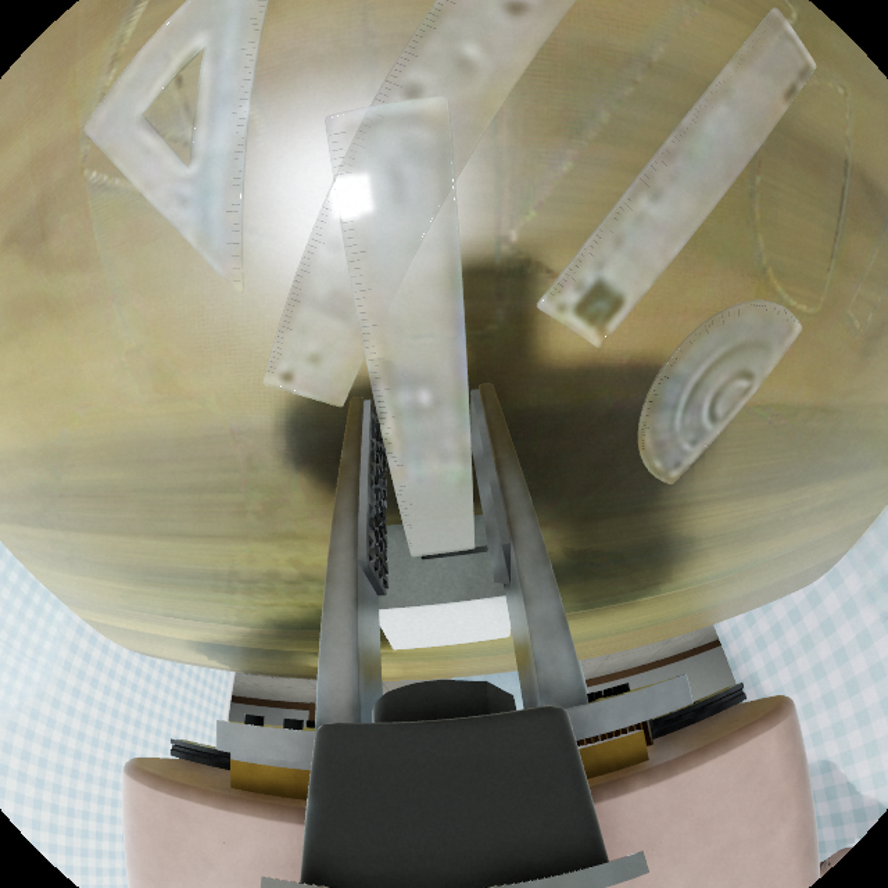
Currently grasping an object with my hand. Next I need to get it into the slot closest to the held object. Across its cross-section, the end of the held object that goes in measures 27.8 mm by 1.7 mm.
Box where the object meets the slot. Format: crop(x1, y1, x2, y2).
crop(350, 360, 600, 610)
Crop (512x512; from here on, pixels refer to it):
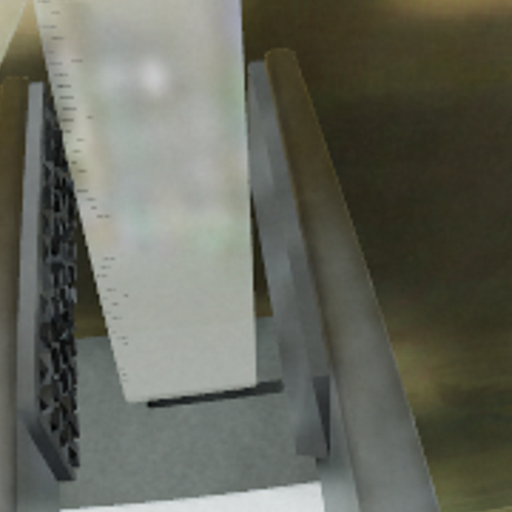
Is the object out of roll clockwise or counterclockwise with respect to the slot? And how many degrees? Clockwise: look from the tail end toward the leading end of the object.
0°
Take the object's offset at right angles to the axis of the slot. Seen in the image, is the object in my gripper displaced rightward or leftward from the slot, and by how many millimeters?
Leftward, 5.1 mm
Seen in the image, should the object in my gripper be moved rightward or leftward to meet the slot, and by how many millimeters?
Rightward, 5.1 mm
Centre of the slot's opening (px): (215, 394)
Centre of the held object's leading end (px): (190, 394)
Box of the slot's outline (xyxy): [146, 379, 284, 408]
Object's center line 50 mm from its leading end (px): (167, 227)
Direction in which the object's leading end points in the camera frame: [0.08, 0.76, 0.65]
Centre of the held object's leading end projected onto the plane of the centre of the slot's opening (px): (191, 397)
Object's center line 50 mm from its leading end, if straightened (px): (164, 227)
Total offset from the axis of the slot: 5.1 mm
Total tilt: 1°
